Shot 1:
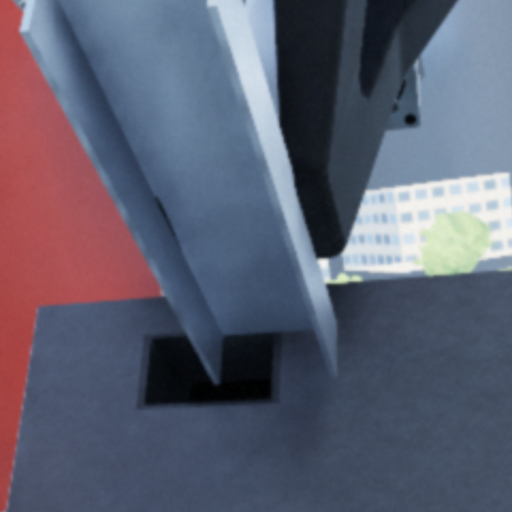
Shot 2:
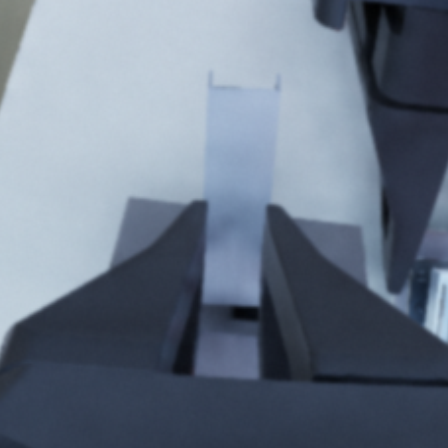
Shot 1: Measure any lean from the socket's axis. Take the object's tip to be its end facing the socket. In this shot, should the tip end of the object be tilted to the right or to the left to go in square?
It should be tilted to the right.
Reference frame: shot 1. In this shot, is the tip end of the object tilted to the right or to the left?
It's tilted to the left.
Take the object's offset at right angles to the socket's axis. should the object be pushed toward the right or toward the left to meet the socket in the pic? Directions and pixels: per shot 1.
toward the left
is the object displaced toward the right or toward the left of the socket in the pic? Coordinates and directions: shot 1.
toward the right
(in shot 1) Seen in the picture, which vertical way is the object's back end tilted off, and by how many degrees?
Up, 4°
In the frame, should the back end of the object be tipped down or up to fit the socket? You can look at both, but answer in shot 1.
down
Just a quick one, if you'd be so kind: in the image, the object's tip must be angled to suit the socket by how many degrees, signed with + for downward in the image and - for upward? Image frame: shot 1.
-4°
